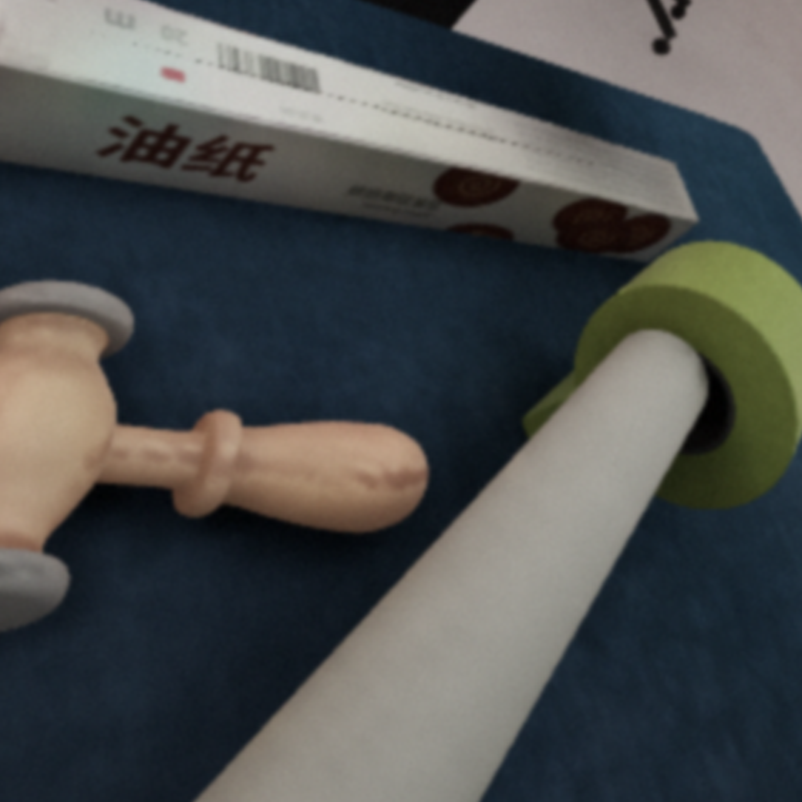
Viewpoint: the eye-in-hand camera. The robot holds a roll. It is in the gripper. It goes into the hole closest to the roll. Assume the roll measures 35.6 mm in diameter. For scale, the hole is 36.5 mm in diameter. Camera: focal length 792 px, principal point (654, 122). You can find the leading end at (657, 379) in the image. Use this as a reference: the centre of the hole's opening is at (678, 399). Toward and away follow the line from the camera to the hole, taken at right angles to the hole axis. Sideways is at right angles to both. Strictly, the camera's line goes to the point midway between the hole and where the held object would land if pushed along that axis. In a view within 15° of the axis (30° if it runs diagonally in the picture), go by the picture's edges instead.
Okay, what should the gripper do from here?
Tilt the roll's tail end 2° left and 5° farther from the camera, pivoting on its leading end. Shift the roll 9.8 mm right and 2.8 mm farther from the camera. Then slide it straight in.
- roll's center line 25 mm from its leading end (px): (632, 414)
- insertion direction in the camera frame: [0.40, -0.18, 0.90]
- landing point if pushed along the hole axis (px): (661, 375)
